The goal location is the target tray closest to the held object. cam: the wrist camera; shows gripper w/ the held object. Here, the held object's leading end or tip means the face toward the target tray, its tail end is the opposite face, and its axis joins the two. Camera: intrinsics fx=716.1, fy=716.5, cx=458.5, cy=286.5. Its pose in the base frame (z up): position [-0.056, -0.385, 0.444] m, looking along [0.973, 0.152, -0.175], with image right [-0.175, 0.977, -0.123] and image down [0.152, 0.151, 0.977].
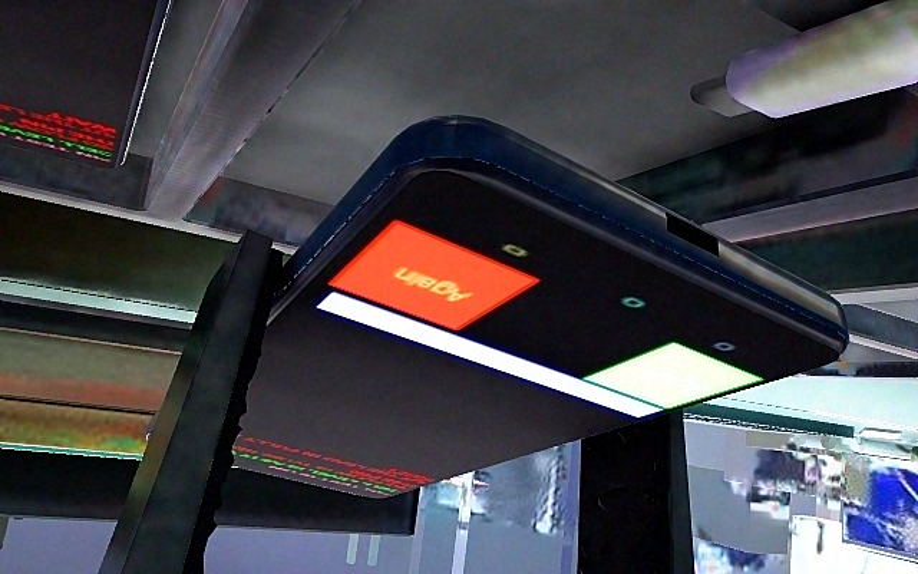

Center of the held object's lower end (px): [397, 375]
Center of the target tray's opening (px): [452, 198]
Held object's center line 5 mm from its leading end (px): [394, 398]
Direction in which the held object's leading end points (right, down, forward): [0.10, -0.87, 0.48]
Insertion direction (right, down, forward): [0.12, -0.98, 0.17]
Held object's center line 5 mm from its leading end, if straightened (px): [394, 399]
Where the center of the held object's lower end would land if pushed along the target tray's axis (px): [422, 196]
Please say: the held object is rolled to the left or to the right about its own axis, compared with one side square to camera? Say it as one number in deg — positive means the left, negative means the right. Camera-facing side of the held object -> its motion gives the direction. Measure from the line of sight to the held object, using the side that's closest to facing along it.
-24
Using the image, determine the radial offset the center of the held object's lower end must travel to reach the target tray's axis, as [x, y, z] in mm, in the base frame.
[-2.1, 6.3, 0.0]
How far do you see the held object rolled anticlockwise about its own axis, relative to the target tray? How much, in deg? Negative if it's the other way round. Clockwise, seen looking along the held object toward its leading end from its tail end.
-1
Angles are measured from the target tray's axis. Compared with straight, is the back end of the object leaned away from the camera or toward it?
Toward the camera
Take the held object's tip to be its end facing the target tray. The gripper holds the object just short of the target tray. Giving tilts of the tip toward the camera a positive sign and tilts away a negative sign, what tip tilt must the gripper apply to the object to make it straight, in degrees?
+18°
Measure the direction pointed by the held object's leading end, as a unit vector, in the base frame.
[0.31, 0.04, -0.95]
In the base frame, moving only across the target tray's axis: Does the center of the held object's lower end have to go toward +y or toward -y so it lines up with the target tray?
+y
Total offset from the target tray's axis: 7 mm
